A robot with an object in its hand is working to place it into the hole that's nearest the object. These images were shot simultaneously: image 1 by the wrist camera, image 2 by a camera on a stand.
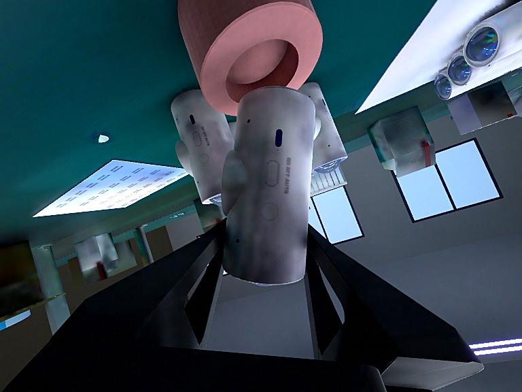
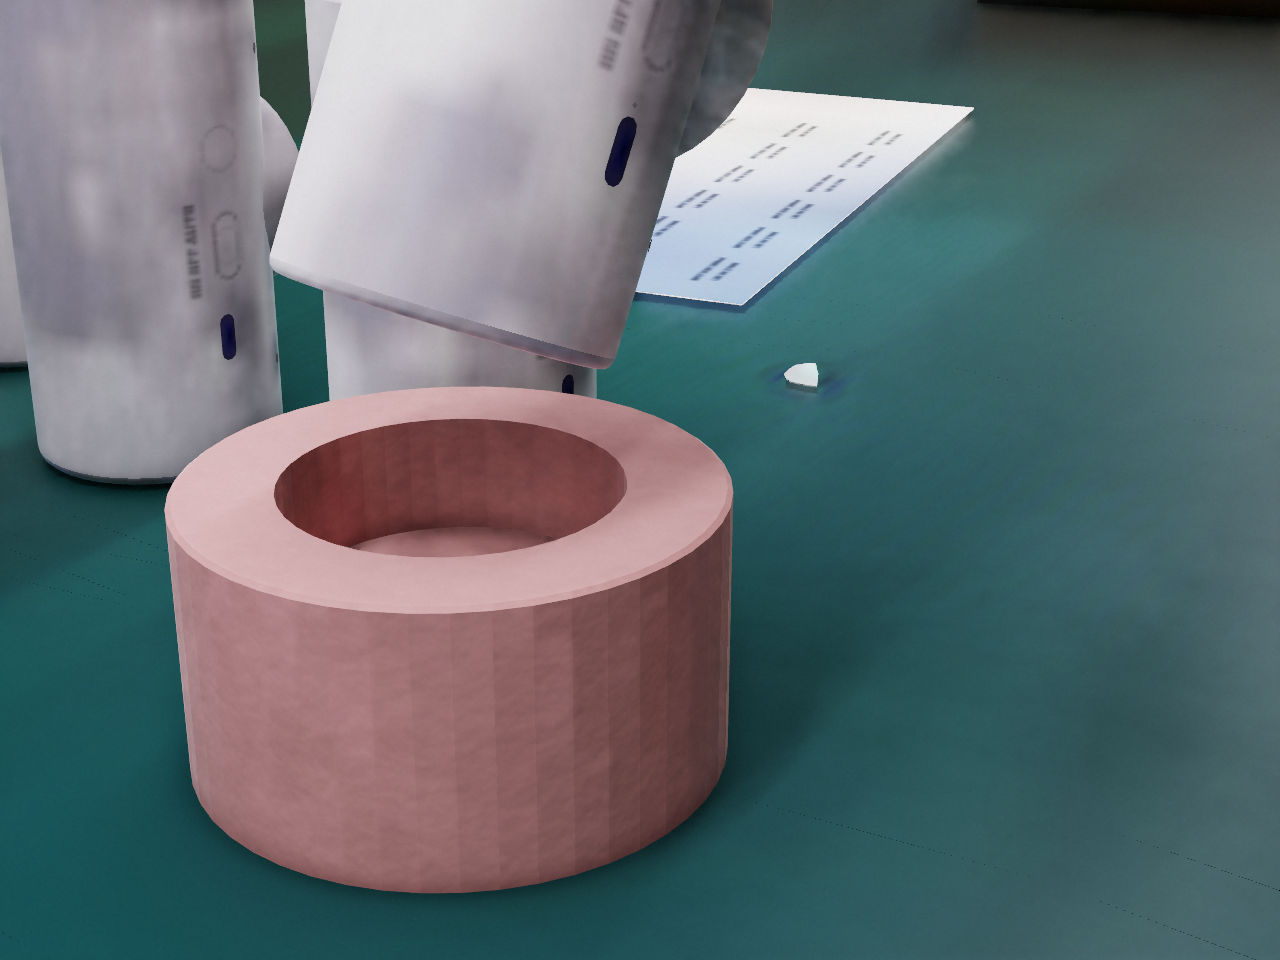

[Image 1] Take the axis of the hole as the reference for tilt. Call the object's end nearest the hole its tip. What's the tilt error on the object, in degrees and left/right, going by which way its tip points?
24° right
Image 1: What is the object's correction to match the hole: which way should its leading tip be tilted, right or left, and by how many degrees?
Left, 24 degrees
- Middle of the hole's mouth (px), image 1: (262, 78)
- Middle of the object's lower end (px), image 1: (275, 111)
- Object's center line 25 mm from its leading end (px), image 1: (272, 150)
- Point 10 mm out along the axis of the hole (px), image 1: (267, 92)
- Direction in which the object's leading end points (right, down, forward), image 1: [0.08, -0.99, 0.07]
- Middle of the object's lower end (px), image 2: (440, 321)
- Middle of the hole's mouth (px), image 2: (451, 482)
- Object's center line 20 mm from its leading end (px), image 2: (482, 177)
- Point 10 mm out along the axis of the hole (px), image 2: (449, 415)
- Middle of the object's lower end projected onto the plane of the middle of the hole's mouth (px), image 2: (446, 483)
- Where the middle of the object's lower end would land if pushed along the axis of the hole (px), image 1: (263, 78)
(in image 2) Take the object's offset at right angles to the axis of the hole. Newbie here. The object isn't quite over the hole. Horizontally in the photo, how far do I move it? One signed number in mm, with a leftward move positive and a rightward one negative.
-0.7 mm
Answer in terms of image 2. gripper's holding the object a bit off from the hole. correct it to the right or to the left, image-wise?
to the right
